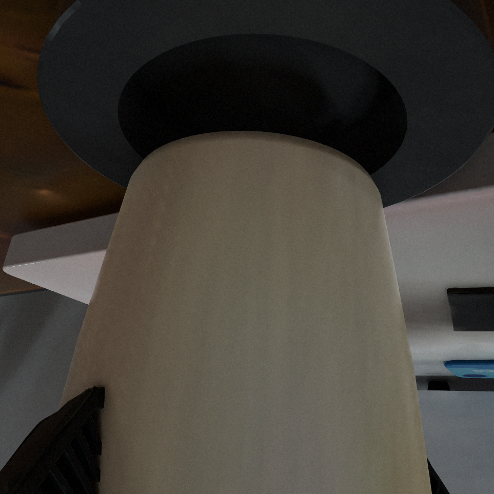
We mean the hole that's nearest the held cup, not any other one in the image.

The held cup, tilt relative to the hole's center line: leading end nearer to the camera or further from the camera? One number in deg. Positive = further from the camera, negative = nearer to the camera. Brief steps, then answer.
If it were straight, the held cup would be seen about 63° from end-on
It's seen about 64° from end-on
Its tail end leans 64 - 63 = 1° further from the camera, so its leading end points nearer to the camera
Answer: -1

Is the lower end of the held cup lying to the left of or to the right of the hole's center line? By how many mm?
0.4 mm left

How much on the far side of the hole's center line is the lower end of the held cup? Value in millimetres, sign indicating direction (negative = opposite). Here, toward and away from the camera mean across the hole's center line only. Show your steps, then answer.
Leading end at x=253, y=189, hole at x=258, y=135
Gap along the axis ≈ 8.5 mm
Pushed straight in, it lands at x=254, y=163
Its miss has a component of 28.2 px further from the camera
Scale that way ≈ 1.92 px/mm
Offset = 28.2 / 1.92 = 14.7 mm
Answer: 14.7

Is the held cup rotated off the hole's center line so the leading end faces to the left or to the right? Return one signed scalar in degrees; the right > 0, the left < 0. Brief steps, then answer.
Leading end at x=253, y=189
50 mm back along its center line: x=240, y=381
If it were straight, that would be at x=240, y=381
The difference has a component of 0.2 px to the left
At about 4.32 px/mm, that's 0.2 / 4.32 = 0.0 mm
Its tail end leans asin(0.0 / 50) = 0° that way
Answer: 0
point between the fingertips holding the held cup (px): x=219, y=365
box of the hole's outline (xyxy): [118, 34, 406, 198]
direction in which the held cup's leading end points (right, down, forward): [0.09, -0.87, 0.48]
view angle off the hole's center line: 56°
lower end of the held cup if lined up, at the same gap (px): x=256, y=163
